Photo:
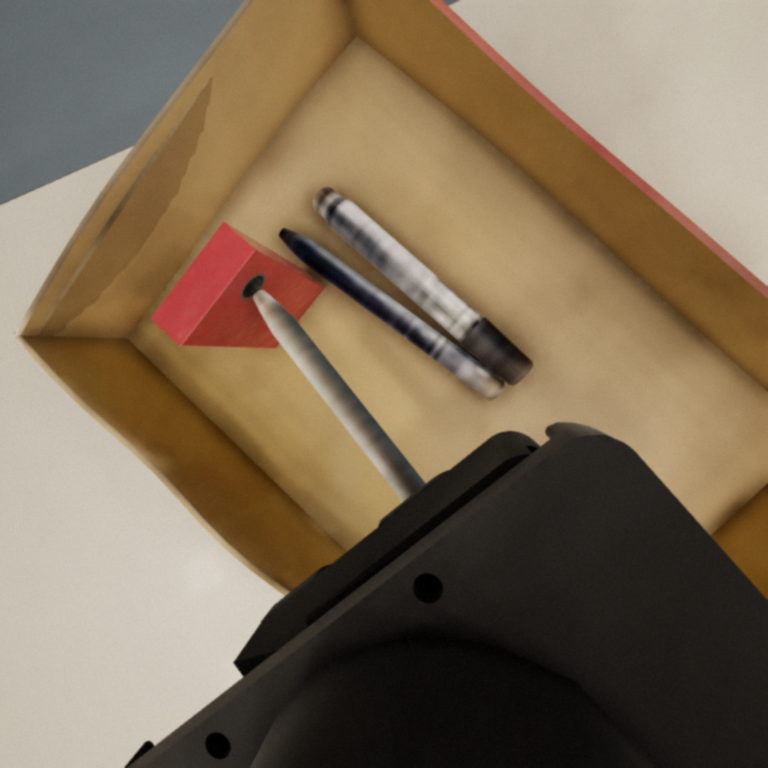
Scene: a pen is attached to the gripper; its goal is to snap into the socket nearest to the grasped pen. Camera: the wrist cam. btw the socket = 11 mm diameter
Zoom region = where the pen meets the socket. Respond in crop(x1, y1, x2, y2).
crop(230, 250, 340, 360)
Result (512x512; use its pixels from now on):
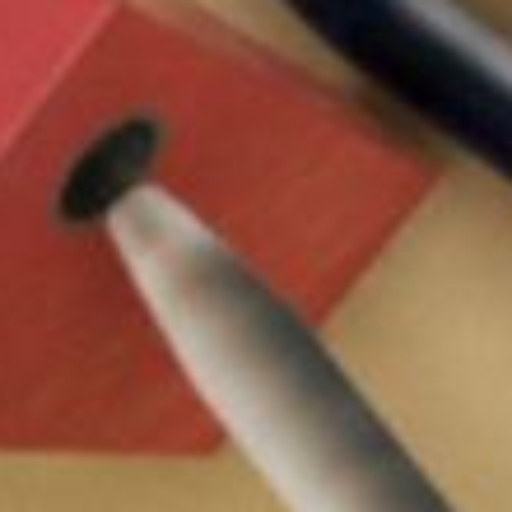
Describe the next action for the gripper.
Tilt the pen's tail end 9° up in the image and 7° farther from the camera, pivoting on its leading end. Shift the pen 0.9 mm up in the image and 3.5 mm closer to the camera. Then push it straight in.
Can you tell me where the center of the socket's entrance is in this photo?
[108, 170]
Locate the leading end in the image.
[135, 208]
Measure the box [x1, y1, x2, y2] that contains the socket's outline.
[60, 120, 155, 220]
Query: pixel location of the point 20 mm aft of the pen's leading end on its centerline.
[266, 376]
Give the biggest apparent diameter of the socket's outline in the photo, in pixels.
130
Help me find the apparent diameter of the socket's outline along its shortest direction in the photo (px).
56
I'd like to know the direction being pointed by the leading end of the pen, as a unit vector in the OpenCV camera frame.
[-0.62, -0.76, 0.18]
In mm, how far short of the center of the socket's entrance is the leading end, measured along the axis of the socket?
2.5 mm
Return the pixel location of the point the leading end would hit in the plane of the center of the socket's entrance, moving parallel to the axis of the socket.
[114, 190]
